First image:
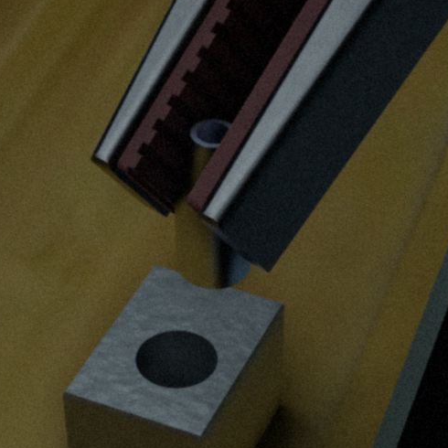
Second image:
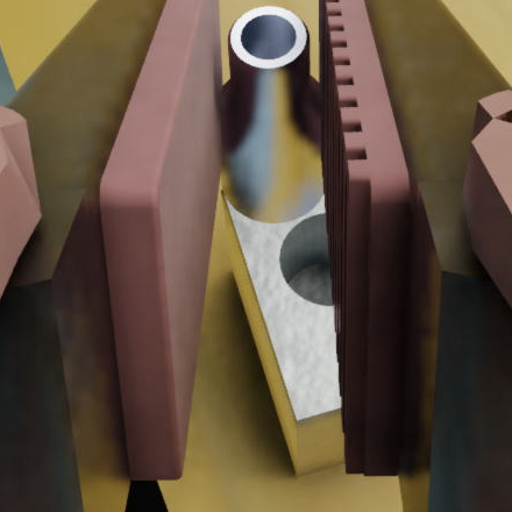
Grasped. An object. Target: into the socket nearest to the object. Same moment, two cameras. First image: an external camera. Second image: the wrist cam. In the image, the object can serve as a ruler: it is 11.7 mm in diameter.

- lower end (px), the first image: (214, 265)
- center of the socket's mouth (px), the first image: (176, 358)
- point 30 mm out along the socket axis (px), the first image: (172, 219)
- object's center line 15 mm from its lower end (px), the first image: (213, 188)
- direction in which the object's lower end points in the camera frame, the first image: [-0.05, 0.66, 0.75]
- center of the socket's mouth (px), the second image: (331, 258)
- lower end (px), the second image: (274, 178)
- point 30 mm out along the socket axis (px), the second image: (337, 130)
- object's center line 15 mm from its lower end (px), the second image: (271, 100)
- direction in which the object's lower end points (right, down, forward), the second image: [0.04, 0.41, 0.91]
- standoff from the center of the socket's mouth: 23.5 mm
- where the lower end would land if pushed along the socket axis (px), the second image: (279, 271)
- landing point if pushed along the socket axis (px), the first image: (215, 372)
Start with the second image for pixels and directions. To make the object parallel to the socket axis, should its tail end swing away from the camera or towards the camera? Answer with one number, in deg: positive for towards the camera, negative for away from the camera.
-1
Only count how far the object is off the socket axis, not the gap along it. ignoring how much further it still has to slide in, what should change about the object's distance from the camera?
make it farther
